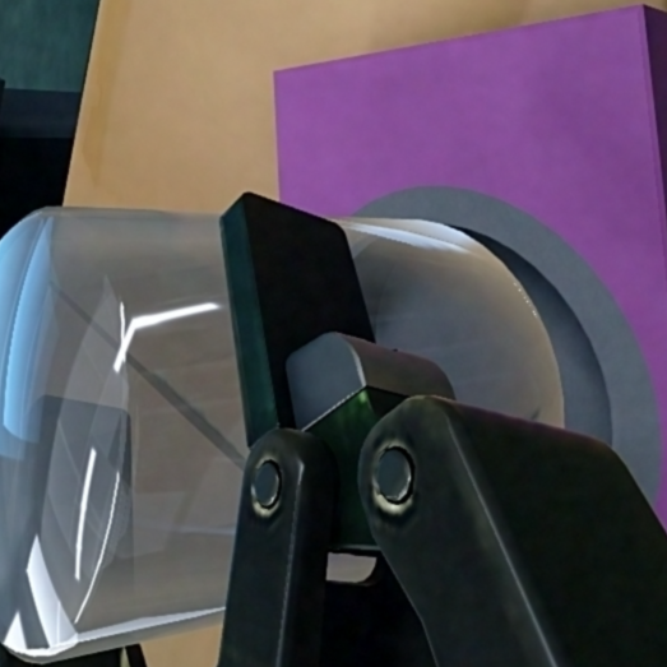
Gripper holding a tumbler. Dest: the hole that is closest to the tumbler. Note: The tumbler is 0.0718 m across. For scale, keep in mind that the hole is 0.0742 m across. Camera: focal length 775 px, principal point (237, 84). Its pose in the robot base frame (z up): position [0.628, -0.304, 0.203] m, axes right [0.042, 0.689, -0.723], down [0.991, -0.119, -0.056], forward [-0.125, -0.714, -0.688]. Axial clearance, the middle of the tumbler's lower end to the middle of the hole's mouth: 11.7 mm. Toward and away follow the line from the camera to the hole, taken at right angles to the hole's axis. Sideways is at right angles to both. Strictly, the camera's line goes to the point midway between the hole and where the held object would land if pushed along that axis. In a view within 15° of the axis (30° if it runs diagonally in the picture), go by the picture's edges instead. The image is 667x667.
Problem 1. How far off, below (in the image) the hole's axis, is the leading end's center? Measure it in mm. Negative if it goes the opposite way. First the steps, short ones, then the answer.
Leading end at (411, 383), hole at (445, 386)
Gap along the axis ≈ 11.7 mm
Pushed straight in, it lands at (440, 373)
Its miss has a component of 14.4 px toward the top of the picture
Scale that way ≈ 4.74 px/mm
Offset = 14.4 / 4.74 = 3.0 mm
Final answer: -3.0
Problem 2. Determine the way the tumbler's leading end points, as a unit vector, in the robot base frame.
[0.14, 0.07, -0.99]
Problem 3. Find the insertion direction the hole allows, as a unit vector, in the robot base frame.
[0.00, 0.00, -1.00]
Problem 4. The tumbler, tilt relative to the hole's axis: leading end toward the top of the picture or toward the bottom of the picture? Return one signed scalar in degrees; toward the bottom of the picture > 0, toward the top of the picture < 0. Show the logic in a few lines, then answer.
Leading end at (411, 383)
50 mm back along its center line: (238, 397)
If it were straight, that would be at (252, 442)
The difference has a component of 47.5 px toward the top of the picture
At about 5.99 px/mm, that's 47.5 / 5.99 = 7.9 mm
Its rear end leans asin(7.9 / 50) = 9° that way, so its leading end points toward the bottom of the picture
Final answer: +9
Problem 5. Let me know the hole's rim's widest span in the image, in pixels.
360
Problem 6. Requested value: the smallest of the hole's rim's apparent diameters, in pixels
267
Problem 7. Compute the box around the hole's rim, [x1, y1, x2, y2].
[322, 223, 611, 566]
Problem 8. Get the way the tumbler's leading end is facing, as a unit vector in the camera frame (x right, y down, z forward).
[0.77, 0.19, 0.61]
